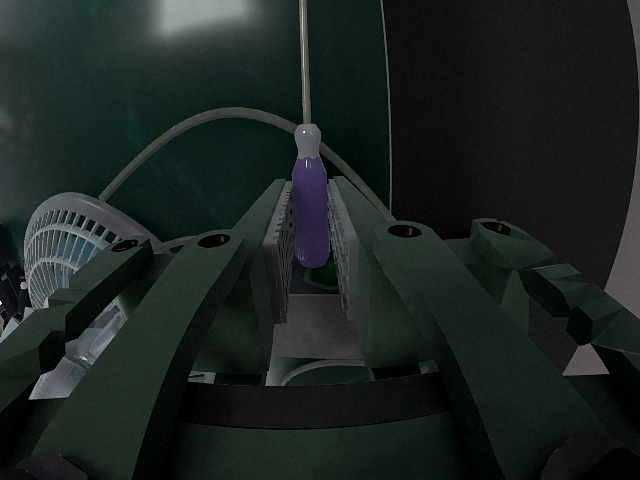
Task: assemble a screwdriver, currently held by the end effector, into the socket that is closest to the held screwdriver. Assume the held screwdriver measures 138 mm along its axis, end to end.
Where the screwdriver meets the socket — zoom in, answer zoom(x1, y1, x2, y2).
zoom(210, 110, 420, 320)
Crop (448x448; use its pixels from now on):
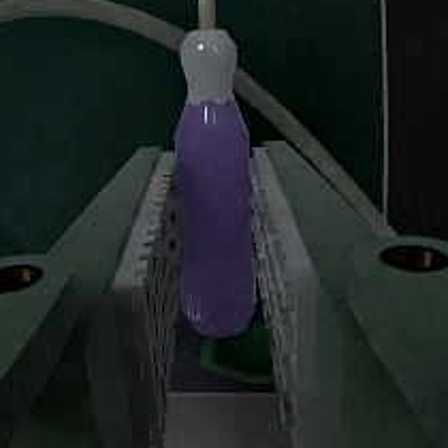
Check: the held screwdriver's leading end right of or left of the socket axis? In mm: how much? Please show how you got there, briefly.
Leading end at (221, 328), socket at (262, 348)
Gap along the axis ≈ 0.8 mm
Pushed straight in, it lands at (221, 331)
Its miss has a component of 40.1 px left
Scale that way ≈ 4.78 px/mm
Offset = 40.1 / 4.78 = 8.4 mm
So: Left, 8.4 mm
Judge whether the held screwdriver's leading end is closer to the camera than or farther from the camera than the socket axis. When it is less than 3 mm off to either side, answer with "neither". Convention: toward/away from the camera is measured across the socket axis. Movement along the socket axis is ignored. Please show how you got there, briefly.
Leading end at (221, 328), socket at (262, 348)
Gap along the axis ≈ 0.8 mm
Pushed straight in, it lands at (221, 331)
Its miss has a component of 19.1 px farther from the camera
Scale that way ≈ 2.24 px/mm
Offset = 19.1 / 2.24 = 8.5 mm
So: Farther
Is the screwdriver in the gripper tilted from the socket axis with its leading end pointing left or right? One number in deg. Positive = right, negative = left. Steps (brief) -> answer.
Leading end at (221, 328)
50 mm back along its center line: (210, 90)
If it were straight, that would be at (206, 91)
The difference has a component of 2.9 px right
At about 5.15 px/mm, that's 2.9 / 5.15 = 0.6 mm
Its tail end leans asin(0.6 / 50) = 1° that way, so its leading end points left
So: -1
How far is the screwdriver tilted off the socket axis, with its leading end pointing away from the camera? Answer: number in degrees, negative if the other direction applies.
-6
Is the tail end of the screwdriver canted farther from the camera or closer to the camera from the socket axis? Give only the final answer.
Farther
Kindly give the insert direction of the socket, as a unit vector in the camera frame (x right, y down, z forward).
[0.05, 0.92, 0.38]
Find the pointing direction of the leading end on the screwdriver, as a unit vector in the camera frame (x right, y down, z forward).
[0.04, 0.96, 0.28]
